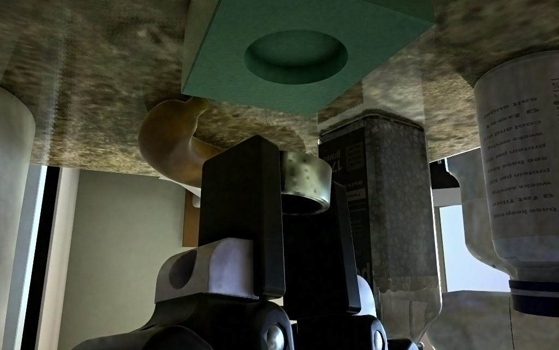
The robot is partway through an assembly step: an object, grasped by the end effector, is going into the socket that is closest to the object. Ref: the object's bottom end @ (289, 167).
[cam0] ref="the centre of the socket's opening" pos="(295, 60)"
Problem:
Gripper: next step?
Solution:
Swing the object's back end 6° to the right and 6° further from the camera, pivoting on its leading end. Shift the object 4 mm nearer to the camera. Then push it straight in.
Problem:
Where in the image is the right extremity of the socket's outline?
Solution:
(347, 59)
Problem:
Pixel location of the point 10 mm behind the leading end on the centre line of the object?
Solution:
(285, 201)
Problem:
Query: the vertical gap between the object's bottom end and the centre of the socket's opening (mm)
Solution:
30 mm
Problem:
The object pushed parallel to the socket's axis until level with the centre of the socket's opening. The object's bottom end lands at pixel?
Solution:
(288, 68)
